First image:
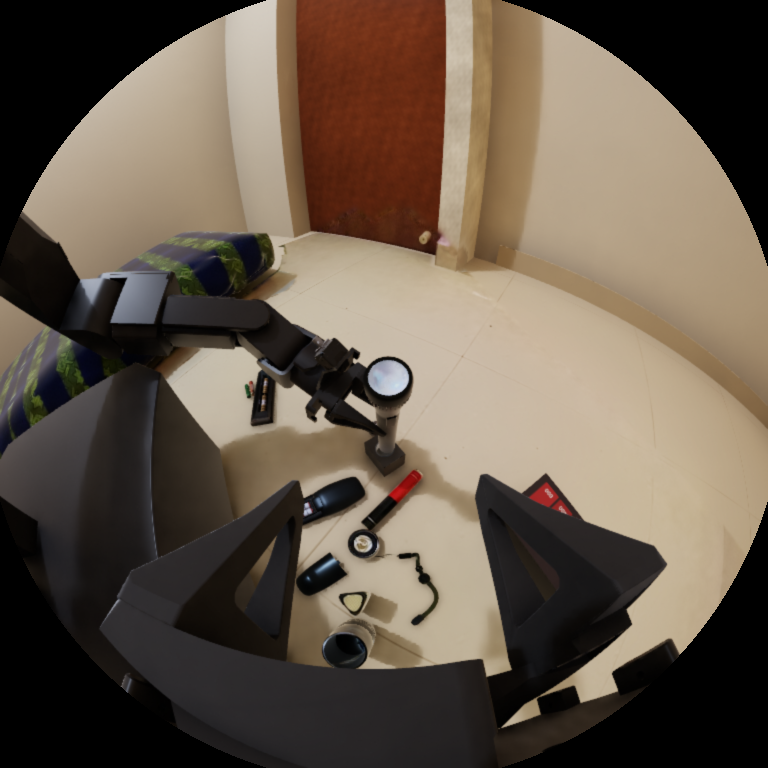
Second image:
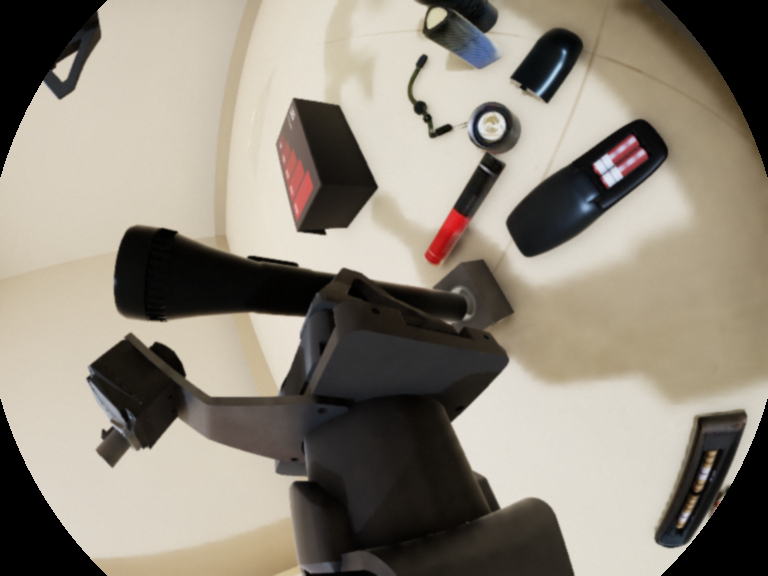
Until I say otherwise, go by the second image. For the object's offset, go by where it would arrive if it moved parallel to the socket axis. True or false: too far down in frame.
True
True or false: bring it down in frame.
False
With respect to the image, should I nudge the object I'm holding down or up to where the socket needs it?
up
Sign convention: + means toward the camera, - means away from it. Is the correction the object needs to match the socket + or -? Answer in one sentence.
The correction is +.
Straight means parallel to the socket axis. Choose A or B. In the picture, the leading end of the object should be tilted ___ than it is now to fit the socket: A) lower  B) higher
B
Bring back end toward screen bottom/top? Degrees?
Toward screen bottom, 14°
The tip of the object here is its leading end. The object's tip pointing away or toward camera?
away
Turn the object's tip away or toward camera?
toward
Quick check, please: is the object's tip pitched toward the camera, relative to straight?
No
